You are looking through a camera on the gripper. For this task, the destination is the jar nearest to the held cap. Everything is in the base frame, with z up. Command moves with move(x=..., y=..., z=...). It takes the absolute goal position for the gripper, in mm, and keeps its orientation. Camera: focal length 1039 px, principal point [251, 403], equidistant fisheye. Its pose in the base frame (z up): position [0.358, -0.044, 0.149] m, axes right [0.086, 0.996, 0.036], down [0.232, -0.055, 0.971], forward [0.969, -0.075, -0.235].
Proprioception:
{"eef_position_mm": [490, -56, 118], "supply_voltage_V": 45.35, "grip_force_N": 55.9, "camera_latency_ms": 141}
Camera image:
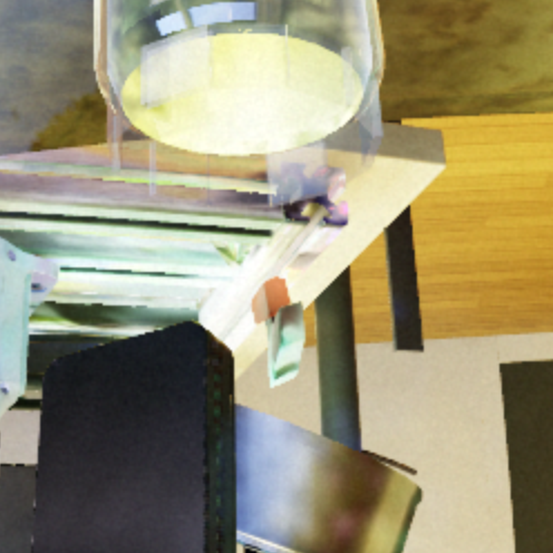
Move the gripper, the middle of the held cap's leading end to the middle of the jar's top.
move(x=492, y=-56, z=76)
